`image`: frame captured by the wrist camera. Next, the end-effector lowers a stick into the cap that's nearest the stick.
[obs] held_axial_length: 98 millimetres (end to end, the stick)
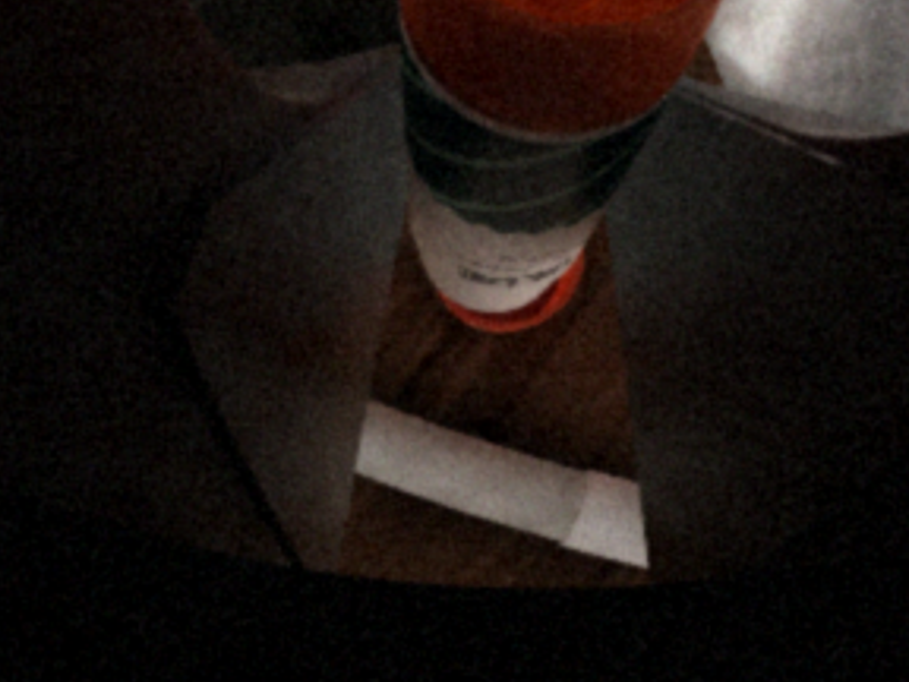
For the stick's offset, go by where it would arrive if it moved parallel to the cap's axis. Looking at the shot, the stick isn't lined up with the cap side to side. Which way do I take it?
Right
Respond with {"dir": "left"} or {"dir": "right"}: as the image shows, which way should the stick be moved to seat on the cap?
{"dir": "right"}
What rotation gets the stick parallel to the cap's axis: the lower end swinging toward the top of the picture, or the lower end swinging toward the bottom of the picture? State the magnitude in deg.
8.2° up
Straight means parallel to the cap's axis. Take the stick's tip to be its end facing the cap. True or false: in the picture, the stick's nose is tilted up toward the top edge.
False
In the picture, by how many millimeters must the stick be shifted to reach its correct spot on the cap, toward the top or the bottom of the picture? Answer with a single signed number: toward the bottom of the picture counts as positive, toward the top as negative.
+1.0 mm
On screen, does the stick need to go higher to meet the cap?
No
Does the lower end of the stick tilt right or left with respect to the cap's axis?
left
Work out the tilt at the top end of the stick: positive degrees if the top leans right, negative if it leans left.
+1.5°
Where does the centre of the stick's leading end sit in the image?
(491, 243)
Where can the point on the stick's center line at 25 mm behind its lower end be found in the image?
(502, 197)
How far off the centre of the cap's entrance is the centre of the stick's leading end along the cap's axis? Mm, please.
Hard to tell when looking along the axis: about 0 to 11 mm. A side view would settle it.
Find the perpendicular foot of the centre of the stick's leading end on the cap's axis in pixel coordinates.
(507, 250)
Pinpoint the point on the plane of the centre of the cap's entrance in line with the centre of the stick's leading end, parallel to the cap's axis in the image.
(490, 246)
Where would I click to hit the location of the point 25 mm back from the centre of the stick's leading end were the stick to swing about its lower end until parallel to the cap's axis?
(497, 222)
